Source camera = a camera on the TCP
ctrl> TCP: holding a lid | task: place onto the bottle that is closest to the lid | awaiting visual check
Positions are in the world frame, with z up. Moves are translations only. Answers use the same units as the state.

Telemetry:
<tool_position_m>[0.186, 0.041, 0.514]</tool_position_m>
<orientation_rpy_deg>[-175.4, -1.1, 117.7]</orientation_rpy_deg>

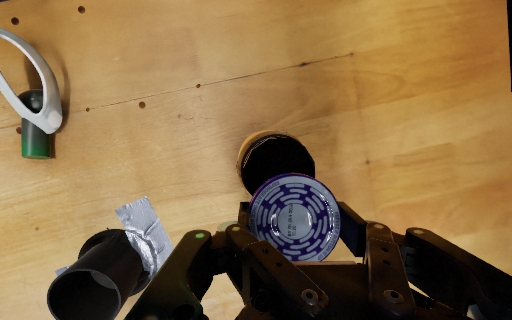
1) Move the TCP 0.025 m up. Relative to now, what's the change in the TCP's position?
[0.000, 0.000, 0.025]

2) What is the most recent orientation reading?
[-175.4, -1.1, 117.7]
